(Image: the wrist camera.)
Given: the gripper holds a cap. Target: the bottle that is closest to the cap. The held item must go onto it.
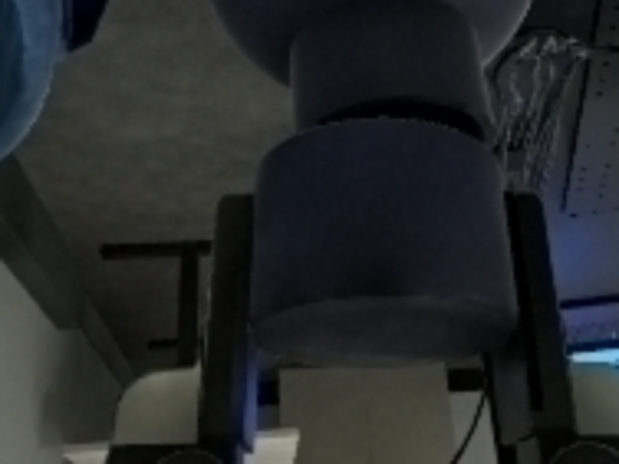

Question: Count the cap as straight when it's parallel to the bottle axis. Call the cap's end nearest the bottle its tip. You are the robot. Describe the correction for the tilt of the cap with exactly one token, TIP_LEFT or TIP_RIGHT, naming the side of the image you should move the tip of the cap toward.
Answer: TIP_LEFT

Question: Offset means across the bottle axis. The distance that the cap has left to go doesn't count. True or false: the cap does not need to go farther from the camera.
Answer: False

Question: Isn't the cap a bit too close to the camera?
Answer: Yes

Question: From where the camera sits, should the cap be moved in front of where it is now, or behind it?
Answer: behind

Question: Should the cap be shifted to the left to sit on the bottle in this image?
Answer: No

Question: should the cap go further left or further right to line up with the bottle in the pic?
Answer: further right
